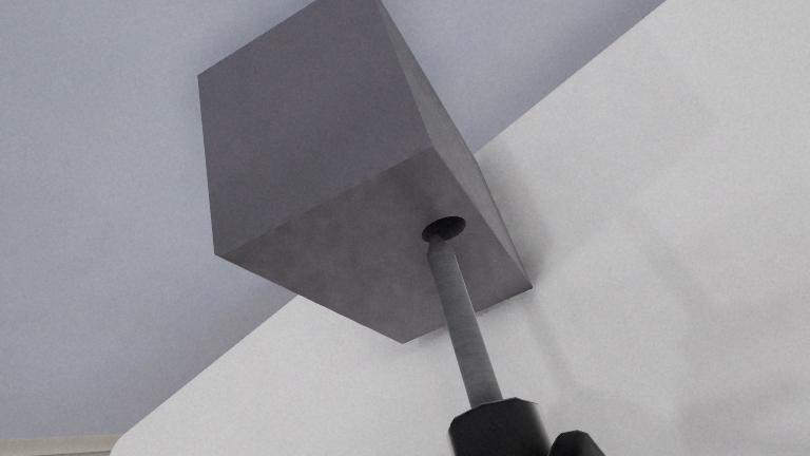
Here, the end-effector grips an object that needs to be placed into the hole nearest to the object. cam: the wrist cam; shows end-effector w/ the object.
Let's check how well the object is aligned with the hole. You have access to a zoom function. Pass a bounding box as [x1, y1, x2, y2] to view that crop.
[310, 140, 530, 360]
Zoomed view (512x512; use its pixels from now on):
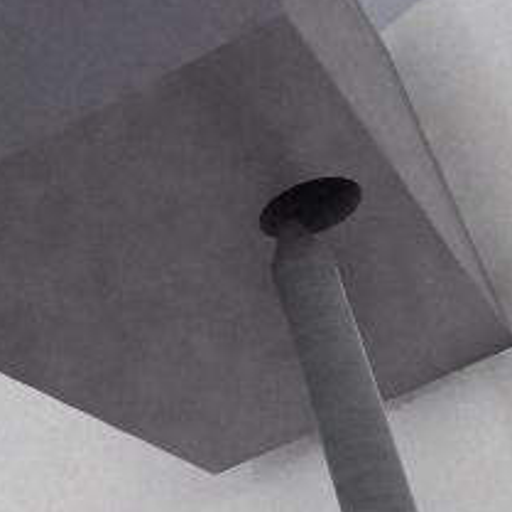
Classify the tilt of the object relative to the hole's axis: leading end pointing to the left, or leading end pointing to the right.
right
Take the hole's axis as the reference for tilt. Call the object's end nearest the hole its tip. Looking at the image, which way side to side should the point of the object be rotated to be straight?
Left
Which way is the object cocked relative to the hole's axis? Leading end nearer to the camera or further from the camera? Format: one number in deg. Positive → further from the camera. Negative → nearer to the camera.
7
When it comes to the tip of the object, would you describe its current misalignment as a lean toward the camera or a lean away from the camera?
Away
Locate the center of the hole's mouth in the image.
(310, 208)
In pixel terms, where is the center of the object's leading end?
(289, 224)
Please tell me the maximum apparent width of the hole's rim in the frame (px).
108
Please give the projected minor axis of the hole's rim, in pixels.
52
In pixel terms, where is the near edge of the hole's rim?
(301, 183)
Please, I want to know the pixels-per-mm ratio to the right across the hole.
10.5
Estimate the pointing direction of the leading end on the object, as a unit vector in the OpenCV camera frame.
[-0.21, -0.77, 0.60]
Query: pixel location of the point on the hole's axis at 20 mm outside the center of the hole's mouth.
(380, 398)
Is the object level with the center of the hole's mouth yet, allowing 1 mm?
yes
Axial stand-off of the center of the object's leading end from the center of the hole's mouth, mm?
0.8 mm
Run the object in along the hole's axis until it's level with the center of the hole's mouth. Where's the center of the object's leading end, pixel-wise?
(286, 217)
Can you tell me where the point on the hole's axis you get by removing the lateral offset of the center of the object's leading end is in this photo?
(313, 215)
